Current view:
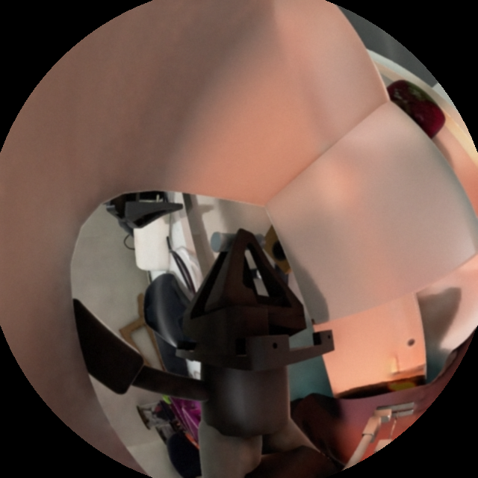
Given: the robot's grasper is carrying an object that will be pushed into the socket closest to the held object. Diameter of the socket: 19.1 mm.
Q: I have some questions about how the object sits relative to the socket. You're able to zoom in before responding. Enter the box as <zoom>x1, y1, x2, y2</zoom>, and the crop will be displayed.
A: <zoom>180, 160, 300, 280</zoom>
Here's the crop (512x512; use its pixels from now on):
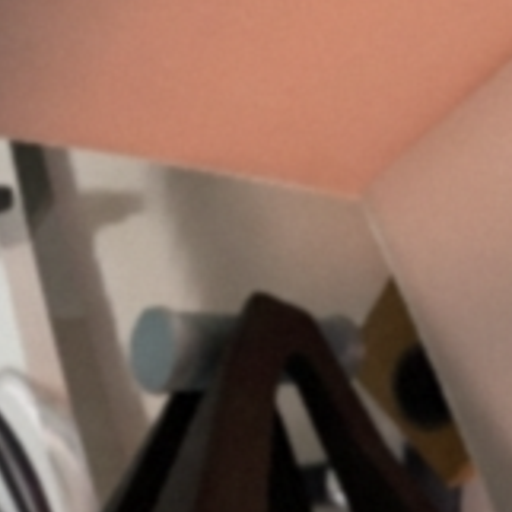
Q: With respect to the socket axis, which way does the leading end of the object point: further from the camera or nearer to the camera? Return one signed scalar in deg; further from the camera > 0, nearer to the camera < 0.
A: 1
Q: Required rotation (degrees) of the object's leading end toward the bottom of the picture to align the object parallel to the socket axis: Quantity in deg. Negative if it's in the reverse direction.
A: -2
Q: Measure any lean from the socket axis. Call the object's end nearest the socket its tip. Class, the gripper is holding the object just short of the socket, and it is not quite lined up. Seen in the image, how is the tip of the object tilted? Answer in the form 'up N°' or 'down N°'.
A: down 2°
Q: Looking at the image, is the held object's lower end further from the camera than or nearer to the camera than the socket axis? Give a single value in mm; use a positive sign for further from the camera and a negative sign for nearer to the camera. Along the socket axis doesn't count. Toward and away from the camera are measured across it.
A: 0.6
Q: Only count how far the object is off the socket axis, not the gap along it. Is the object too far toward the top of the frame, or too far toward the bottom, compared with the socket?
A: Too far toward the top
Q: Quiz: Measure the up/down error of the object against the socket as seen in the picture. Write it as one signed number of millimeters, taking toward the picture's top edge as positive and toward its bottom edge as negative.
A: +10.7 mm
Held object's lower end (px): (338, 350)
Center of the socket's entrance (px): (425, 386)
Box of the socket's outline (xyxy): [397, 349, 456, 423]
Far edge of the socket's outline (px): (396, 389)
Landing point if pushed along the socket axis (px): (420, 345)
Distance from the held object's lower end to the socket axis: 10.8 mm
